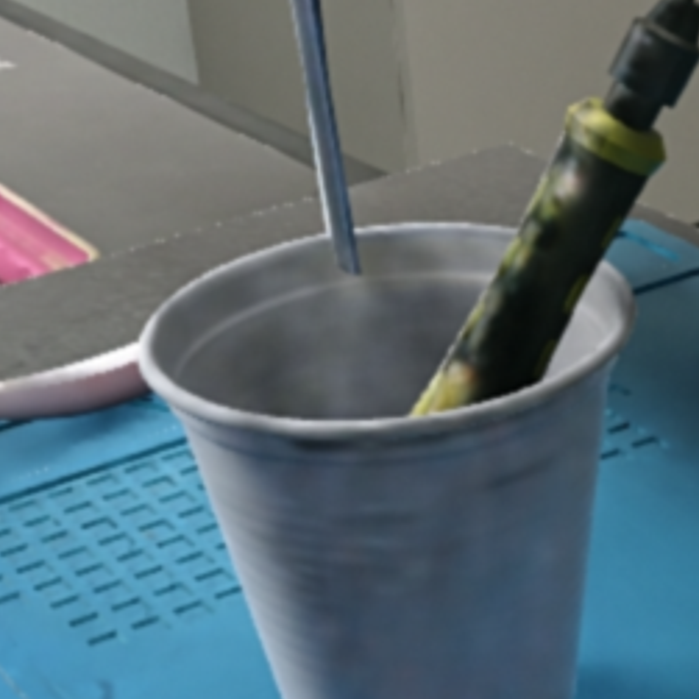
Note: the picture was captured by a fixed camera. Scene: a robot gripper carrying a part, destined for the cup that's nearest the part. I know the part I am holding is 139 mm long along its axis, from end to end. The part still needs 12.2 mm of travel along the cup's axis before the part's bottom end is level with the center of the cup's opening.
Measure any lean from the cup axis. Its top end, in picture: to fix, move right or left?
right
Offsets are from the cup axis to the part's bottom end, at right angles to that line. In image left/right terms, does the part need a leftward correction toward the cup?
No
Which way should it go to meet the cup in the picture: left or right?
Right
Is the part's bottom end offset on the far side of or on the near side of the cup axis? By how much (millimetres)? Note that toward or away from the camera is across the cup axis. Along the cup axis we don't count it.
Near side, 12 mm
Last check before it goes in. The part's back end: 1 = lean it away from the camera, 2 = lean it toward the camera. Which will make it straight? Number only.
2
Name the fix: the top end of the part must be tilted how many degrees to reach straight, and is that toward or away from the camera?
3.7 degrees toward the camera
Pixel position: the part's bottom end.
(346, 268)
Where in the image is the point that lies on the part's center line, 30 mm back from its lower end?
(311, 41)
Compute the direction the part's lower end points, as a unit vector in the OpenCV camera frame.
[0.11, 0.88, 0.47]
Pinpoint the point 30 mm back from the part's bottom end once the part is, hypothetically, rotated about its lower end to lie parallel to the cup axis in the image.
(318, 44)
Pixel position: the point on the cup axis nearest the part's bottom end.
(378, 232)
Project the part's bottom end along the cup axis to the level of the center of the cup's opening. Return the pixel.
(356, 352)
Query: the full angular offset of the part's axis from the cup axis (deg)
4.0°
